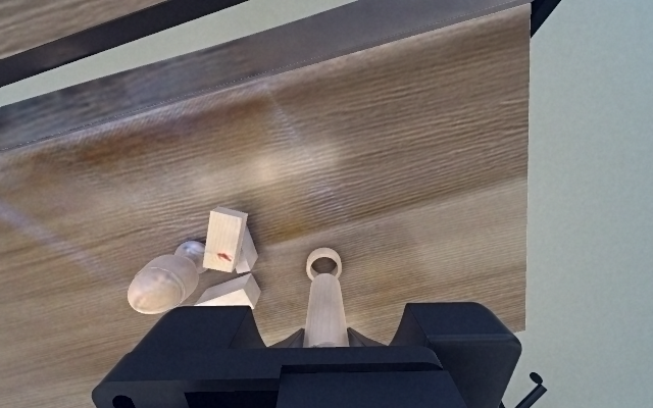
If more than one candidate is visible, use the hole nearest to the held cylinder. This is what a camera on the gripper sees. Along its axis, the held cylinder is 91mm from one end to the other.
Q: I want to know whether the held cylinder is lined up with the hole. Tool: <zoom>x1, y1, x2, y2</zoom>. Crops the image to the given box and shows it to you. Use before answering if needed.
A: <zoom>250, 210, 440, 400</zoom>
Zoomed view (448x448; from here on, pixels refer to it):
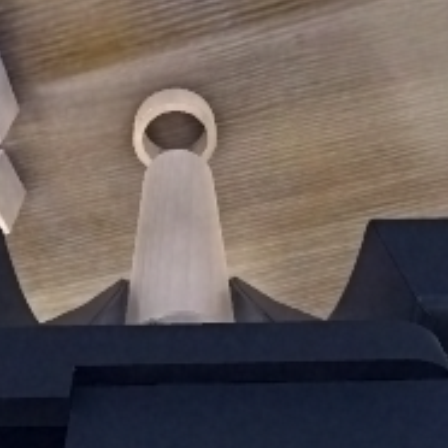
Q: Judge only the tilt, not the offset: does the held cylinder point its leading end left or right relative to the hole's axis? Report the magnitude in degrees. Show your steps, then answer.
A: Leading end at [178, 182]
50 mm back along its center line: [178, 258]
If it were straight, that would be at [183, 282]
The difference has a component of 3.2 px left
At about 3.0 px/mm, that's 3.2 / 3.0 = 1.1 mm
Its back end leans asin(1.1 / 50) = 1° that way, so its leading end points right
Final answer: 1 degree right
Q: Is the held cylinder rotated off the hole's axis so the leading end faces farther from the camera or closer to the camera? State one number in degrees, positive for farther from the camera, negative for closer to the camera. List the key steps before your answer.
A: If it were straight, the held cylinder would be seen about 38° from end-on
It's seen about 28° from end-on
Its back end leans 38 - 28 = 10° closer to the camera, so its leading end points farther from the camera
Final answer: 10
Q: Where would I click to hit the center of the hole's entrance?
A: [175, 139]
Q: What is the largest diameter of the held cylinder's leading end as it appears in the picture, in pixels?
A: 70
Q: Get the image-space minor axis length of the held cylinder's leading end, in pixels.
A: 66
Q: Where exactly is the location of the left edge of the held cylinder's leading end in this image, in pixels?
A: [143, 184]
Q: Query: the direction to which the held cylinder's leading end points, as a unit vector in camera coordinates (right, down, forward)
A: [-0.01, -0.10, 1.00]
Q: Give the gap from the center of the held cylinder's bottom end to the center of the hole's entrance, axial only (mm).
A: 32.1
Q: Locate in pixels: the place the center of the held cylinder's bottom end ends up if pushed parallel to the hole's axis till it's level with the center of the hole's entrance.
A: [176, 139]
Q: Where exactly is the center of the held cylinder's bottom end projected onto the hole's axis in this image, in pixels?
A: [177, 182]
